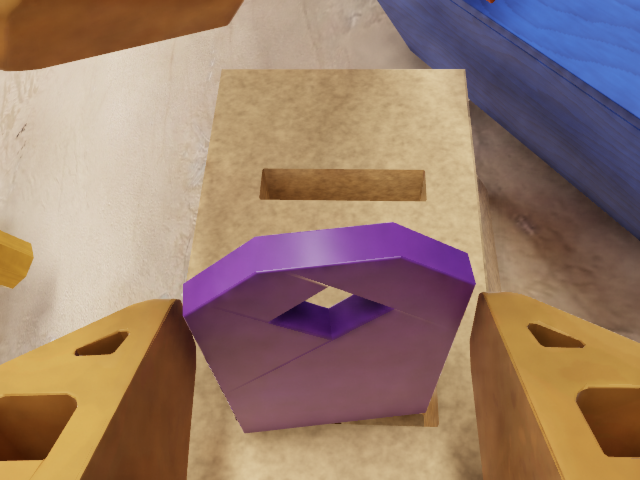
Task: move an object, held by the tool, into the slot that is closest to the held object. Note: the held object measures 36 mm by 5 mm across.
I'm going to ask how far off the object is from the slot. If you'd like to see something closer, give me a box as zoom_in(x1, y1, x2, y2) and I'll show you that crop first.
zoom_in(180, 100, 560, 480)
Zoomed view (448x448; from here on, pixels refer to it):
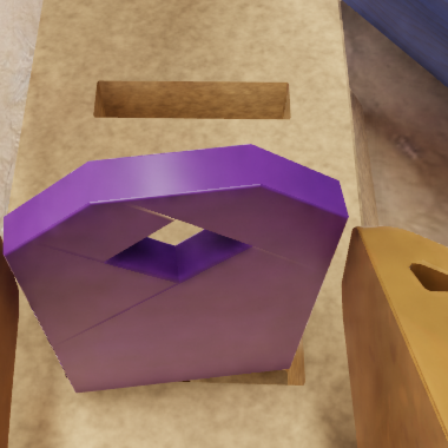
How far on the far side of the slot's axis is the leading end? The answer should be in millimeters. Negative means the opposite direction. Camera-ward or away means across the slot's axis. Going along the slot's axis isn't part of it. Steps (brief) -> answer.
Leading end at (181, 366), slot at (184, 353)
Gap along the axis ≈ 1.4 mm
Pushed straight in, it lands at (181, 368)
Its miss has a component of 14.6 px toward the camera
Scale that way ≈ 5.86 px/mm
Offset = 14.6 / 5.86 = 2.5 mm
So: -2.5
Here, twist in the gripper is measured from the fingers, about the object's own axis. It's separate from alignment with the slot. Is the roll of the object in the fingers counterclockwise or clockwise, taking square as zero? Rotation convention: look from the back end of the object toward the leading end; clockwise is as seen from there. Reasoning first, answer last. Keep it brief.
Across its leading end, its midline runs from (74, 378) to (287, 354)
Square in the fingers, that would run from (74, 365) to (289, 367)
So it's rolled about 7° counterclockwise
So: counterclockwise
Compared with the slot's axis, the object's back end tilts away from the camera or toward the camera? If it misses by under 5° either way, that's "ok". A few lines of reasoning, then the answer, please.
Leading end at (181, 366)
50 mm back along its center line: (175, 233)
If it were straight, that would be at (171, 241)
The difference has a component of 7.8 px away from the camera
At about 8.33 px/mm, that's 7.8 / 8.33 = 0.9 mm
Its back end leans asin(0.9 / 50) = 1° that way, so its leading end points toward the camera
So: ok
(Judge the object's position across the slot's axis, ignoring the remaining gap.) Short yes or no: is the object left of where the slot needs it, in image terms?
Yes
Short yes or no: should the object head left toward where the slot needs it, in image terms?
No
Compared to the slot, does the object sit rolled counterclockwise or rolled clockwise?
counterclockwise
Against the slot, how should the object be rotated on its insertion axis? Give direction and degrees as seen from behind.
Clockwise 8°
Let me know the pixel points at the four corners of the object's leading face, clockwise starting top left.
(73, 363), (284, 340), (290, 369), (75, 393)
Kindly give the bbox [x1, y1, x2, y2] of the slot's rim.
[64, 323, 305, 385]
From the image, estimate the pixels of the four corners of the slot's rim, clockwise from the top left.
(70, 323), (302, 330), (305, 385), (64, 378)
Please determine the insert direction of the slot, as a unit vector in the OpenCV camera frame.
[0.04, 0.51, 0.86]
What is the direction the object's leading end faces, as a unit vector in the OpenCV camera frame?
[0.03, 0.52, 0.85]
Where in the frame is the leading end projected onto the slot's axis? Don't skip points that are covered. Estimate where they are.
(184, 351)
